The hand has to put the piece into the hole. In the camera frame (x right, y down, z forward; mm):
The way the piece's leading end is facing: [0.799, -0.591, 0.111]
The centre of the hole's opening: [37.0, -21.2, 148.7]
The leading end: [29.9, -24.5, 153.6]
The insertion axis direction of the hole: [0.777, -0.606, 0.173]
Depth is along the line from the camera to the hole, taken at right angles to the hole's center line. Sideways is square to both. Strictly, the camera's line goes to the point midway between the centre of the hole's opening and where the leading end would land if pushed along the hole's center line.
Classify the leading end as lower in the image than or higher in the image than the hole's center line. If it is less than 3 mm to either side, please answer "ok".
higher
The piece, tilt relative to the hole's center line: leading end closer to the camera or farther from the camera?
closer
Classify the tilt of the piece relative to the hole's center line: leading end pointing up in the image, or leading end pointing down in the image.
down
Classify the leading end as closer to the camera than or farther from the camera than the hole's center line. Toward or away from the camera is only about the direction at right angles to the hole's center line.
farther
